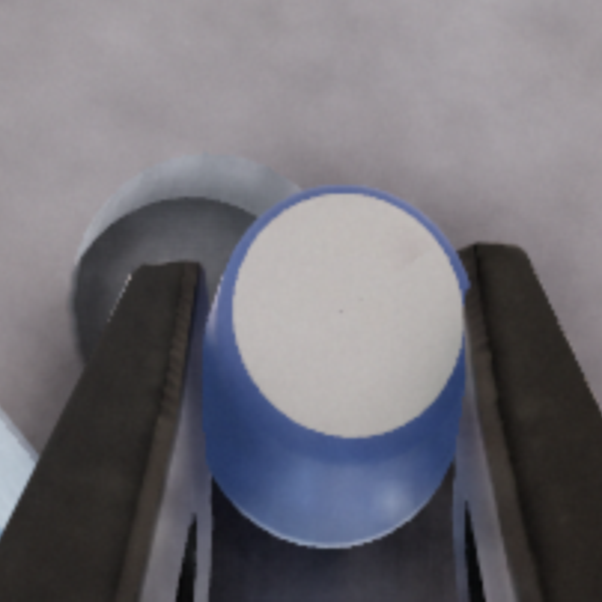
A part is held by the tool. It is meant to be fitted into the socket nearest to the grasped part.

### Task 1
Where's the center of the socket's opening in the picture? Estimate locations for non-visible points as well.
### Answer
[215, 294]
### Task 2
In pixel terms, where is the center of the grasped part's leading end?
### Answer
[327, 388]
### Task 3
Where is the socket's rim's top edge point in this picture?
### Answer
[224, 154]
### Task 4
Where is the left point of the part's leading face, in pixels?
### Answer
[191, 385]
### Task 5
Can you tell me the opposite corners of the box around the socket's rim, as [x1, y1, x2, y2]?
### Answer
[70, 154, 354, 459]
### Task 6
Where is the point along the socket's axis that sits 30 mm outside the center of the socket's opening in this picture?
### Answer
[307, 131]
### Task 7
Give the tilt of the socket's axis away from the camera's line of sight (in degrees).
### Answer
22°
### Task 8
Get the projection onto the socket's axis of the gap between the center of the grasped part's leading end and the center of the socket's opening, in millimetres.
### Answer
9.2 mm
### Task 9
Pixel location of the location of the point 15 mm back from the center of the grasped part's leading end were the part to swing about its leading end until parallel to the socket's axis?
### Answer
[387, 316]
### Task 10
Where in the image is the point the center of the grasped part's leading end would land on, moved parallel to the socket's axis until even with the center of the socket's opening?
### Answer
[296, 425]
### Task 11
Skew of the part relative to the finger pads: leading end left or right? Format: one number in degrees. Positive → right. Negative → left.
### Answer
-6
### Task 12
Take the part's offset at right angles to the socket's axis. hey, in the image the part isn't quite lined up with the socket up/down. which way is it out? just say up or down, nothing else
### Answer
down
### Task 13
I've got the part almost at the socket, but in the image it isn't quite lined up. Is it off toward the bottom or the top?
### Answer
bottom
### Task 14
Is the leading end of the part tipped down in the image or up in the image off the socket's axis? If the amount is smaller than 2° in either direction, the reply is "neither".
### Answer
neither
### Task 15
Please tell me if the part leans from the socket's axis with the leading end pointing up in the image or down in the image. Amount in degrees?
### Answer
Down, 1°
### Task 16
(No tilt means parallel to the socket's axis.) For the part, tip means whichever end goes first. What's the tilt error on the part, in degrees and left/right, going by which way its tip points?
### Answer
10° right
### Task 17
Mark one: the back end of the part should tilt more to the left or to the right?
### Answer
right
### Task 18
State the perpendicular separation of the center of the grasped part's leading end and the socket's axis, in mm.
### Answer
11.4 mm
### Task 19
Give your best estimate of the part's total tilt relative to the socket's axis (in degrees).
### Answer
10°
